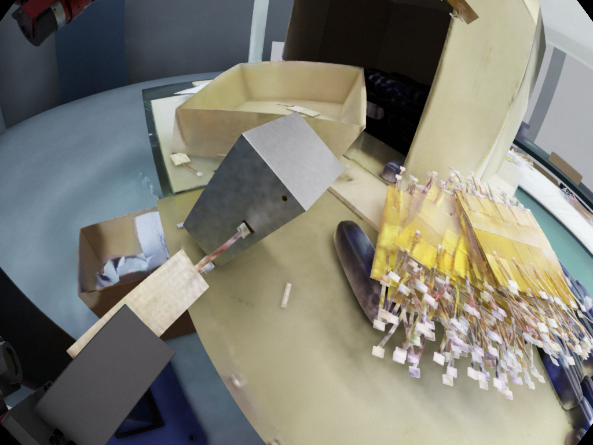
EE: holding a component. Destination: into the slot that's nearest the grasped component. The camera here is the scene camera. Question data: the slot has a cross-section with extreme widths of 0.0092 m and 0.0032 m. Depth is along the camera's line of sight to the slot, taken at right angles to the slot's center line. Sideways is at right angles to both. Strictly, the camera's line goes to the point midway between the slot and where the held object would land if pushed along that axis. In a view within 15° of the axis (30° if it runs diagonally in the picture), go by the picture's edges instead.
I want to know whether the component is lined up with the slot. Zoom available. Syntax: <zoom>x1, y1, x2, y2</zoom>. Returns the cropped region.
<zoom>180, 180, 280, 280</zoom>
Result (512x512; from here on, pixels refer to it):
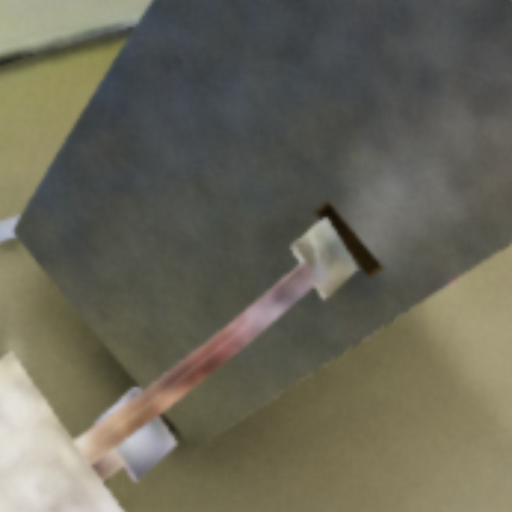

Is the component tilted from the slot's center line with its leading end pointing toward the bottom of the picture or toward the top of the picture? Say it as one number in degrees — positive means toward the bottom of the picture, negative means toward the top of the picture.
1

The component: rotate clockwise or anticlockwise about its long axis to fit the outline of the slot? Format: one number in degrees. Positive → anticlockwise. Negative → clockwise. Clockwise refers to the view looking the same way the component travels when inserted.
14

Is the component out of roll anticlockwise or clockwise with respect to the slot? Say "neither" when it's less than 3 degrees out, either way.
Clockwise

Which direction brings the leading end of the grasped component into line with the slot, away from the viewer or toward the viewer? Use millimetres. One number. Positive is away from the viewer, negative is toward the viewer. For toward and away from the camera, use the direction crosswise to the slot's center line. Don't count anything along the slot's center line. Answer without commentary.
-0.2

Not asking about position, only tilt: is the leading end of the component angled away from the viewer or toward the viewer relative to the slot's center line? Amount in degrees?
Away, 5 degrees

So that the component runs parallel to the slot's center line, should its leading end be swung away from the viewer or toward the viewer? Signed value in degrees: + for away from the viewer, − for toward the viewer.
-5
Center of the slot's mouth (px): [348, 239]
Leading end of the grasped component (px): [340, 243]
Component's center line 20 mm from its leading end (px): [229, 338]
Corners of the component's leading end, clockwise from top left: [322, 218], [328, 216], [359, 268], [353, 270]
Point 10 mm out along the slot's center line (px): [293, 289]
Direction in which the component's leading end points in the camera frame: [0.46, -0.48, 0.75]
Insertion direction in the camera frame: [0.49, -0.53, 0.69]
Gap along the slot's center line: 1.1 mm
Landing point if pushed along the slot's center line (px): [346, 238]
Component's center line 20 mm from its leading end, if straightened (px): [226, 347]
